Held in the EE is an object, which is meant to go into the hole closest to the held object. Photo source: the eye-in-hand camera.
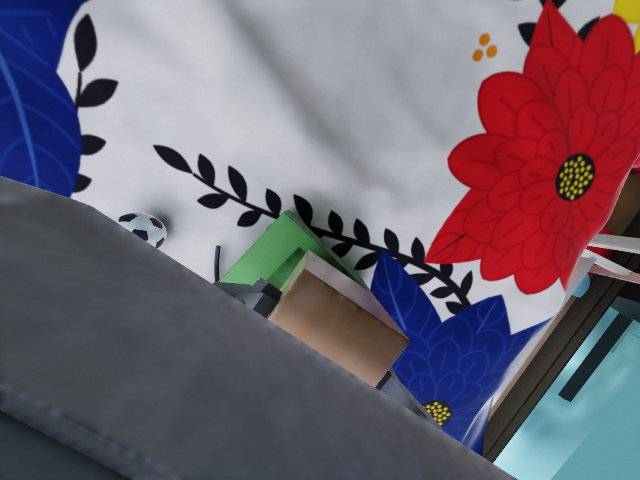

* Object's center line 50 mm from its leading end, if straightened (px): (322,356)
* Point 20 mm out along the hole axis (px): (299,313)
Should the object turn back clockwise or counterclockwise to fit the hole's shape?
clockwise
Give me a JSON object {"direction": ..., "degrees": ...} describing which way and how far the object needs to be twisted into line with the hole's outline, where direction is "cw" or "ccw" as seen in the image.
{"direction": "cw", "degrees": 9}
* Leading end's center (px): (318,303)
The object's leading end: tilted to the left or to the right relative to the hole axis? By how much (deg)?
Right, 1°
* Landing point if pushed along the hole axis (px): (317,294)
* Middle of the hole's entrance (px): (300,299)
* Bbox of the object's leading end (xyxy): [262, 249, 372, 355]
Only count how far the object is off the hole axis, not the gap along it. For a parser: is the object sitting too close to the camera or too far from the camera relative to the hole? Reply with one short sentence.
It is too close to the camera.
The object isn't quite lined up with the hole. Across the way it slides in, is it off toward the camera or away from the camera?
toward
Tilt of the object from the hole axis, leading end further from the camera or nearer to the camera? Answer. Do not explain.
Further
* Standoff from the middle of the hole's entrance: 14.1 mm
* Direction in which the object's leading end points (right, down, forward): [-0.03, -0.10, 1.00]
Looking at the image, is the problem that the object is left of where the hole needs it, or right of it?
It's right of it.
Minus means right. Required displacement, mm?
13.6 mm
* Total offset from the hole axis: 14.2 mm
